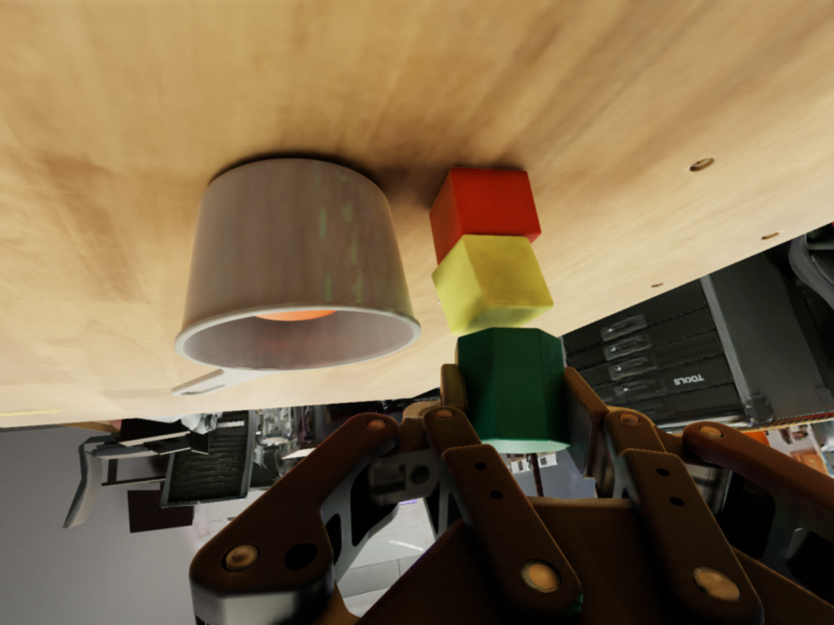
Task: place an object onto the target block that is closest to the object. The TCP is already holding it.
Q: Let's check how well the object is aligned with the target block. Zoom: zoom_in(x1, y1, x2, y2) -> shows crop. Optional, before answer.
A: zoom_in(400, 290, 600, 490)
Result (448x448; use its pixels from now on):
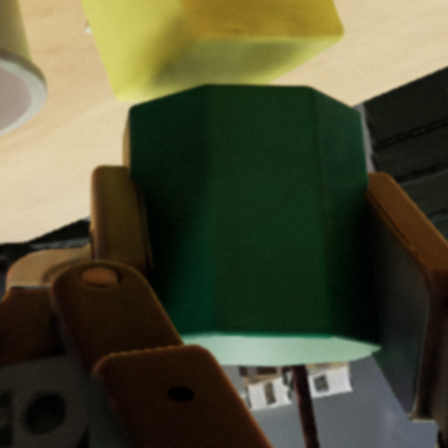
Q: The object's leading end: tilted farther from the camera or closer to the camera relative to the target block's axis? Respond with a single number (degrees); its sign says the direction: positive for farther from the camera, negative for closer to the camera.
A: 7
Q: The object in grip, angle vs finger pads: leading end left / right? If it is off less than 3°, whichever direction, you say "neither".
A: neither
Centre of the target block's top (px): (225, 75)
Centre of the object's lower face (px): (236, 123)
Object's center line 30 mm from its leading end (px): (247, 303)
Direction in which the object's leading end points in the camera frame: [0.02, -0.92, 0.40]
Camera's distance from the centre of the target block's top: 17.4 cm
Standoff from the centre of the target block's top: 8.8 mm
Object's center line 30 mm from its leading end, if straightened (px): (271, 303)
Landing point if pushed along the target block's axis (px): (226, 73)
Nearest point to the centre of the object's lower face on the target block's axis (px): (234, 124)
